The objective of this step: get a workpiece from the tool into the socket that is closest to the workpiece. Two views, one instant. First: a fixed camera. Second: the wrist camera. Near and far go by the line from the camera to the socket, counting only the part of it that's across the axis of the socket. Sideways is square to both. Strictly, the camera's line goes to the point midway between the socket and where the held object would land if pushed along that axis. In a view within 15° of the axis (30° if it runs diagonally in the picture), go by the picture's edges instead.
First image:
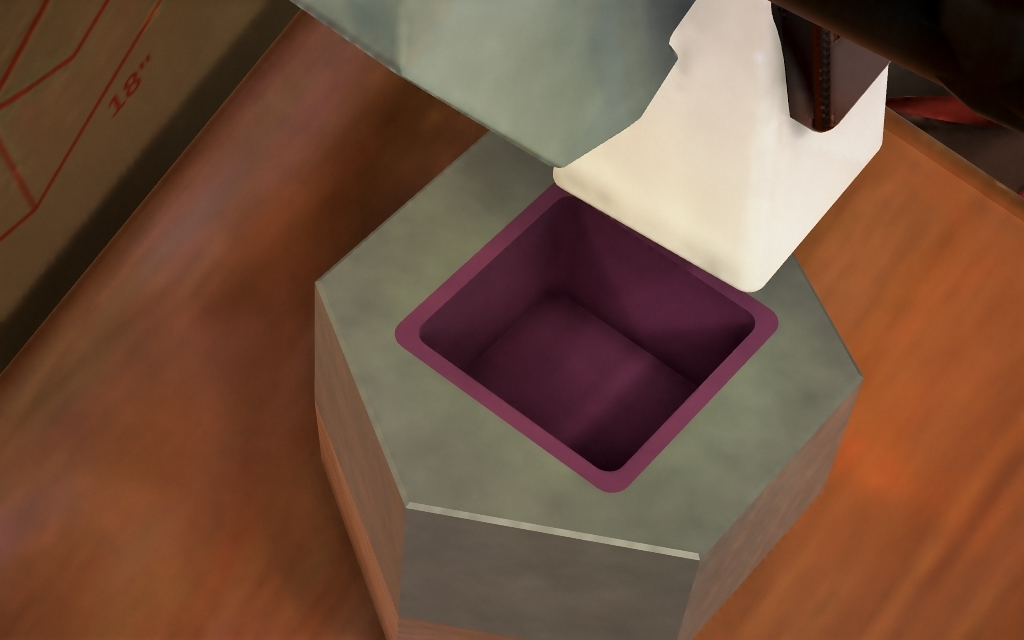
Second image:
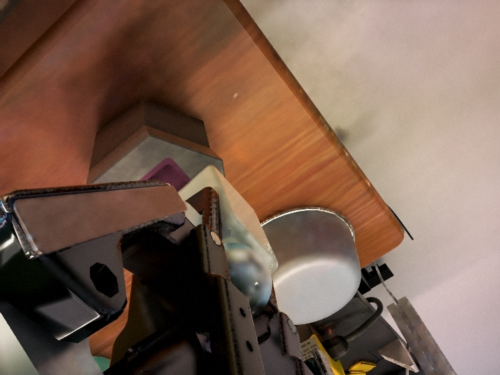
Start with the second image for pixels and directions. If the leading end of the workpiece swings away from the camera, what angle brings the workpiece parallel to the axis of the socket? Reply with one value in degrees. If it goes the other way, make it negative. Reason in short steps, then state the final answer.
Leading end at (207, 211)
50 mm back along its center line: (224, 258)
If it were straight, that would be at (236, 257)
The difference has a component of 4.2 px closer to the camera
At about 2.3 px/mm, that's 4.2 / 2.3 = 1.8 mm
Its rear end leans asin(1.8 / 50) = 2° that way, so its leading end points farther from the camera
Answer: -2
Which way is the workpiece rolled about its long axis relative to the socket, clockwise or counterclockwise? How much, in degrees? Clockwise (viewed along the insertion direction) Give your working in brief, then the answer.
Across its leading end, its midline runs from (180, 234) to (234, 187)
Matched to the socket, that would run from (179, 233) to (235, 188)
So it's rolled about 2° counterclockwise
Answer: Counterclockwise, 2°
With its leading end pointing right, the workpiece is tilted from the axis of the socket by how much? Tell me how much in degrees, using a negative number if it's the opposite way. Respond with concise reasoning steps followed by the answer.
Leading end at (207, 211)
50 mm back along its center line: (224, 258)
If it were straight, that would be at (236, 257)
The difference has a component of 11.2 px left
At about 2.69 px/mm, that's 11.2 / 2.69 = 4.2 mm
Its rear end leans asin(4.2 / 50) = 5° that way, so its leading end points right
Answer: +5
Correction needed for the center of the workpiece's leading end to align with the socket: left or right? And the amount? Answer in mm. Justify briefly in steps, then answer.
Leading end at (207, 211), socket at (164, 209)
Gap along the axis ≈ 26.0 mm
Pushed straight in, it lands at (197, 194)
Its miss has a component of 35.8 px right
Scale that way ≈ 1.86 px/mm
Offset = 35.8 / 1.86 = 19.2 mm
Answer: Left, 19.2 mm
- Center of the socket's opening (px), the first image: (588, 327)
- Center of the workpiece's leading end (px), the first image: (717, 163)
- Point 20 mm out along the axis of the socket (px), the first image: (603, 243)
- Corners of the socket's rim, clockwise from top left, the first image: (411, 334), (567, 190), (762, 320), (611, 478)
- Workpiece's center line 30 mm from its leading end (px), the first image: (732, 16)
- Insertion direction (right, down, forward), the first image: [-0.07, 0.59, 0.80]
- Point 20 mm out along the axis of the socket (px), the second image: (169, 223)
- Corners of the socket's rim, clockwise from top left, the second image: (113, 208), (168, 162), (212, 210), (161, 253)
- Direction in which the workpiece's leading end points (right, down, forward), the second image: [-0.23, -0.30, 0.93]
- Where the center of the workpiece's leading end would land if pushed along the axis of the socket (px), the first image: (691, 275)
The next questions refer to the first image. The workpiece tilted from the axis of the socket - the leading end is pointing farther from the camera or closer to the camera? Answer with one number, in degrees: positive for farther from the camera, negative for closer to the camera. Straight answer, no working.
+2
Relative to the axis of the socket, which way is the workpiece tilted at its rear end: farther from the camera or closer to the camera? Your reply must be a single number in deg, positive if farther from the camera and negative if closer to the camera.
-2
